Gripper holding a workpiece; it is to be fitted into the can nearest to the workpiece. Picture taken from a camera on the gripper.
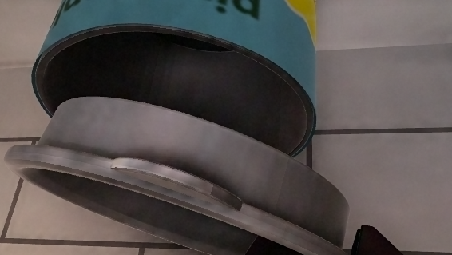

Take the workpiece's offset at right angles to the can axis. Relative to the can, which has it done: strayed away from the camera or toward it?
toward

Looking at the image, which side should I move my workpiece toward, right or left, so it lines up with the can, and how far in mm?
Left, 7 mm

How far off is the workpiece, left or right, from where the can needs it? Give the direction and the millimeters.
7 mm right

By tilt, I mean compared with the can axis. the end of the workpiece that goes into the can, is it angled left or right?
right

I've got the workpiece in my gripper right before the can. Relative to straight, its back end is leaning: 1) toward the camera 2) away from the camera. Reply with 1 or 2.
2

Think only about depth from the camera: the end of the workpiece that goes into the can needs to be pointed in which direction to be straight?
Away from the camera

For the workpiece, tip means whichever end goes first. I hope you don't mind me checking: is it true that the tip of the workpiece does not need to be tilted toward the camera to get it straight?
Yes
